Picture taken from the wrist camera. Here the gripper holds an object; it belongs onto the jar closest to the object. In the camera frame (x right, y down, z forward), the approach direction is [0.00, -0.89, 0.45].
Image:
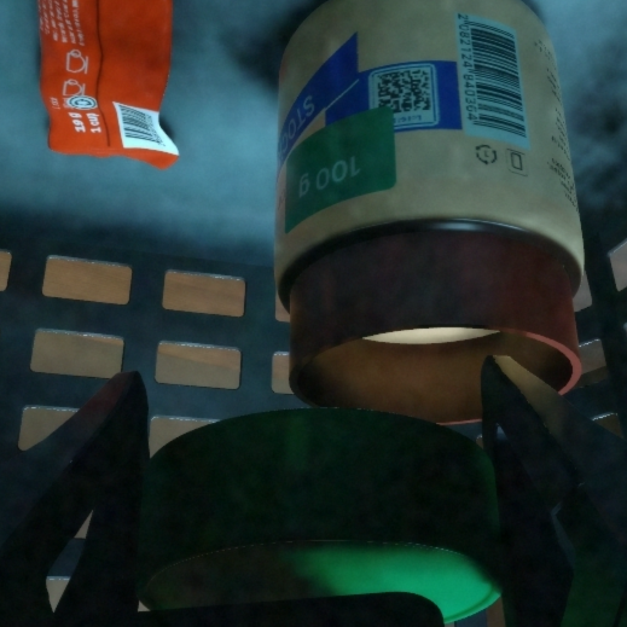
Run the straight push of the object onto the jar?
Not yet. Swing the object's back end 8° farther from the camera, pivoting on its leading end. Move the object 22.9 mm right and 4.2 mm farther from the camera. Then guide it straight on.
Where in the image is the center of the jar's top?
(433, 382)
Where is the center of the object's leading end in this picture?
(319, 484)
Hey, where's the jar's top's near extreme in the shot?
(441, 323)
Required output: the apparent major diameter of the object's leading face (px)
350 px
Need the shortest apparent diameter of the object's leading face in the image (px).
133 px
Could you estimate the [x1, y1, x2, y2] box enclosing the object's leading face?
[144, 406, 494, 540]
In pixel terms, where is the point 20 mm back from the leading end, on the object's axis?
(320, 591)
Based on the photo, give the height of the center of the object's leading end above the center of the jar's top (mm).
21.5 mm
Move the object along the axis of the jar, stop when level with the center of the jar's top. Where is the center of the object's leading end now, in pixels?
(320, 377)
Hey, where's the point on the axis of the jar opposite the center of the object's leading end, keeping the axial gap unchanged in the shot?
(439, 487)
